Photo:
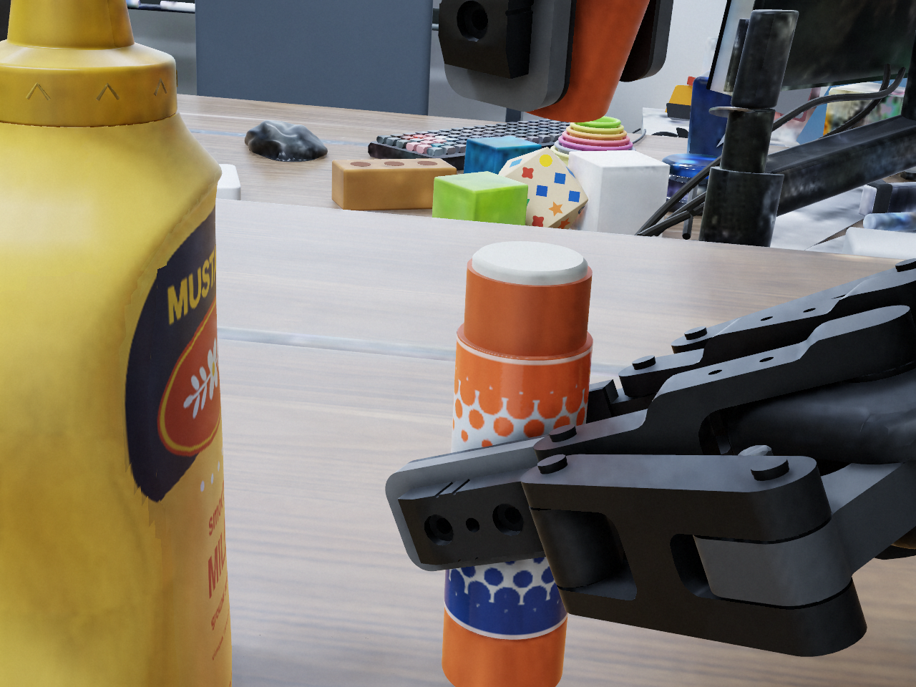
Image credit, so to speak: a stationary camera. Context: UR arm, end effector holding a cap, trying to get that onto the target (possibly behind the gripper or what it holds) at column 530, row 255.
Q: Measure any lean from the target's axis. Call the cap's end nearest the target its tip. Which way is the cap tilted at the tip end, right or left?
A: Left
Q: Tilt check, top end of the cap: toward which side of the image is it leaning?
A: Right
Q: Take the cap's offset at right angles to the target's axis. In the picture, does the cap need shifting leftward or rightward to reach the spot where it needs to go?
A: It needs shifting rightward.
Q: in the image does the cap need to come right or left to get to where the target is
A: right
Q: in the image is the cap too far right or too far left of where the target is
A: too far left
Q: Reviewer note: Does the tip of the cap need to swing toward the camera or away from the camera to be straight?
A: The tip needs to swing 15° toward the camera.
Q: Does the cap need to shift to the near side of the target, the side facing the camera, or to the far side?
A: far
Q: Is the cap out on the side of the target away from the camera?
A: No
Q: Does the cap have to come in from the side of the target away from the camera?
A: No
